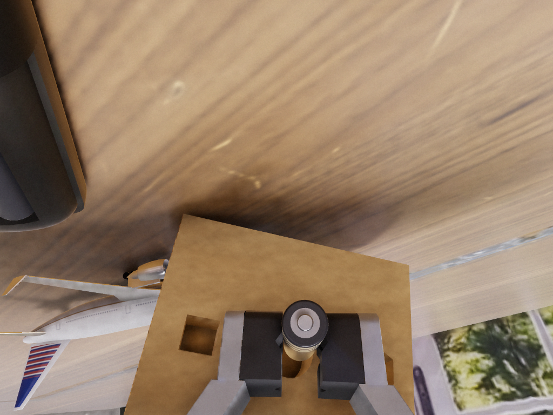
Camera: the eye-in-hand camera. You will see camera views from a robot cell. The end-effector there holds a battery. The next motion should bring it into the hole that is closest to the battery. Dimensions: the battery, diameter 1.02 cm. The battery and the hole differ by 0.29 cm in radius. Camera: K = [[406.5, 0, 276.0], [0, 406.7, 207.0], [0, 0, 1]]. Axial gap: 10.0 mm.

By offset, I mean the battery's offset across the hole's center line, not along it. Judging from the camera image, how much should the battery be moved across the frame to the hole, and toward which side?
0.6 mm toward the left

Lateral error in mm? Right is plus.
0.6 mm

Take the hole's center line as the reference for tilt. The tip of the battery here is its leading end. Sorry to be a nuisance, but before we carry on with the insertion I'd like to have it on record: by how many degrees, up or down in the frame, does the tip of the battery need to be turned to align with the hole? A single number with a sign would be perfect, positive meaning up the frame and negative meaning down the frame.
-5°

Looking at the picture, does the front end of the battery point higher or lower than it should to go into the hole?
higher

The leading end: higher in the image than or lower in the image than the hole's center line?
higher

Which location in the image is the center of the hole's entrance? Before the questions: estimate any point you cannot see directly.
(289, 352)

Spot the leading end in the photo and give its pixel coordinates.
(299, 343)

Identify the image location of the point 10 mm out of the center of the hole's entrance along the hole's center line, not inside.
(297, 346)

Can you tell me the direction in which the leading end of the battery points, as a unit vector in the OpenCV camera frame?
[0.03, 0.41, 0.91]

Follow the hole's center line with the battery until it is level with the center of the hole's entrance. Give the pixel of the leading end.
(291, 349)

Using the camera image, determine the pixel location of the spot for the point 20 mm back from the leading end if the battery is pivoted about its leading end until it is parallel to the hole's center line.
(319, 329)

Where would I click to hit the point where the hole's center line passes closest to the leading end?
(297, 346)
